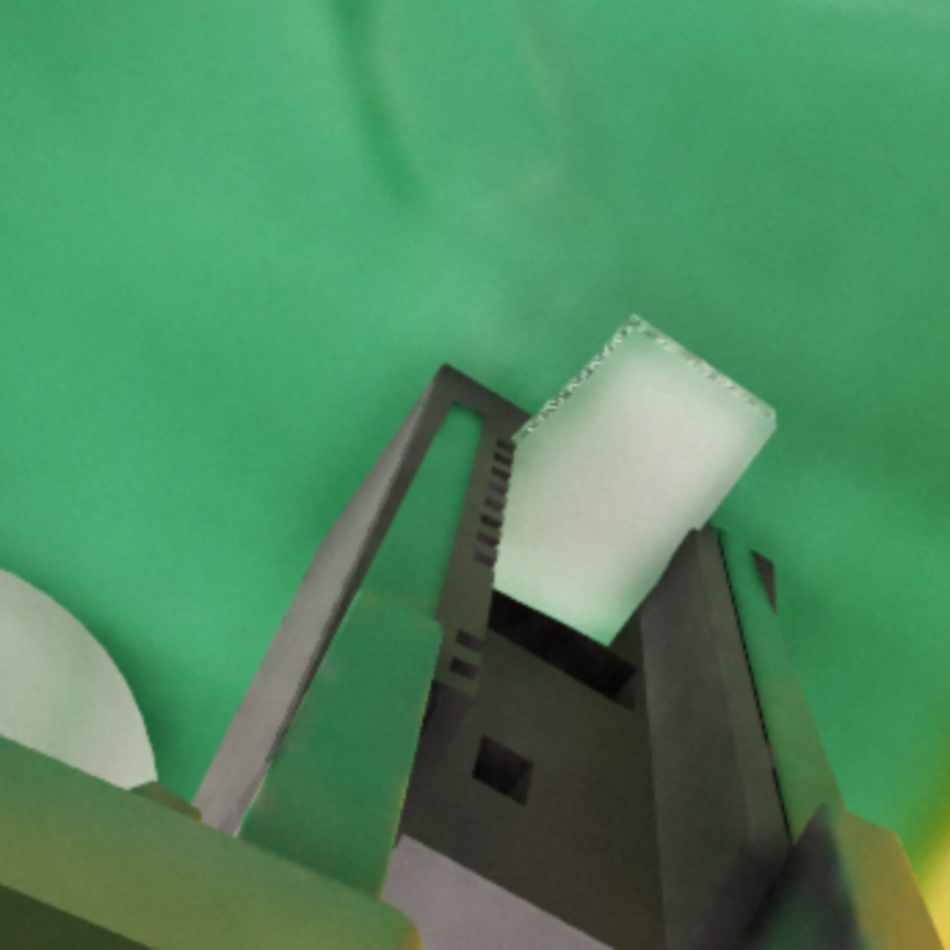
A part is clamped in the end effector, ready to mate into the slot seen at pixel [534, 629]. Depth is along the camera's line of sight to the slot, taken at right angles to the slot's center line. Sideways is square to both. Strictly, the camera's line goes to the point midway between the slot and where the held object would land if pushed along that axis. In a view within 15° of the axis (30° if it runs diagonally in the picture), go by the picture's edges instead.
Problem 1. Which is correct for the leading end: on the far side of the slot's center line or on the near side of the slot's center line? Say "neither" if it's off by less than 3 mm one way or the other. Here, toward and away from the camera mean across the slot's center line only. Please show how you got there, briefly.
Leading end at [517, 590], slot at [534, 629]
Gap along the axis ≈ 9.5 mm
Pushed straight in, it lands at [472, 649]
Its miss has a component of 55.0 px to the near side
Scale that way ≈ 5.3 px/mm
Offset = 55.0 / 5.3 = 10.4 mm
Answer: Near side
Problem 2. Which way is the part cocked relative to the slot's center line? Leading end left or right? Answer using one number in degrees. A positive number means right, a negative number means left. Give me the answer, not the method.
-3
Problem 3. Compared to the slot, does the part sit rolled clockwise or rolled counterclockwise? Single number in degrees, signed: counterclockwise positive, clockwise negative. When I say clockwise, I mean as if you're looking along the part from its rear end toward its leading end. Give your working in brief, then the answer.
Across its leading end, its midline runs from [425, 541] to [605, 637]
Matched to the slot, that would run from [427, 533] to [605, 646]
So it's rolled about 7° counterclockwise
Answer: 7
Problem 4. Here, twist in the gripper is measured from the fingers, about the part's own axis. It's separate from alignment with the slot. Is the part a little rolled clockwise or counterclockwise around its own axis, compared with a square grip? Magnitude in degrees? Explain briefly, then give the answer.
Across its leading end, its midline runs from [425, 541] to [605, 637]
Square in the fingers, that would run from [427, 534] to [605, 646]
So it's rolled about 7° counterclockwise
Answer: Counterclockwise, 7°
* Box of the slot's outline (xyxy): [425, 550, 637, 711]
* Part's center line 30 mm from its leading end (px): [685, 401]
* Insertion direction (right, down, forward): [-0.54, 0.76, 0.37]
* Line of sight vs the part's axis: 54°
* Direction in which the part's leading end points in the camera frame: [-0.57, 0.71, 0.42]
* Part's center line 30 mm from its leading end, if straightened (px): [675, 384]
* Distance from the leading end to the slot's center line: 11.2 mm
